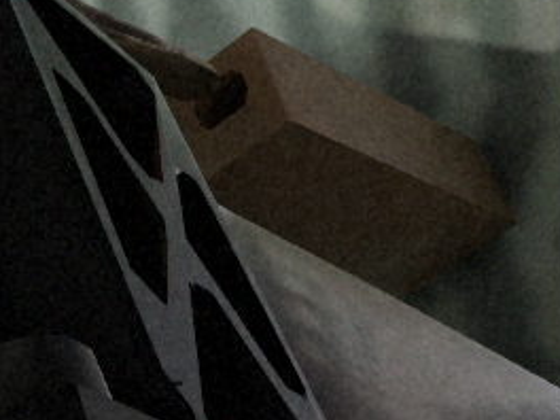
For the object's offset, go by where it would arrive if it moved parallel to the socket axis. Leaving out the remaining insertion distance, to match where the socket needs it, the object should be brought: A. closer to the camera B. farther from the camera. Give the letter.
A
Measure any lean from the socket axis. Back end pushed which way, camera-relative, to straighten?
Away from the camera.
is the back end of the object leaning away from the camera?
no
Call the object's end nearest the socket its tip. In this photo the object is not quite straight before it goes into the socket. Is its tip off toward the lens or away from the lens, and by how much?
Away from the lens, 12°
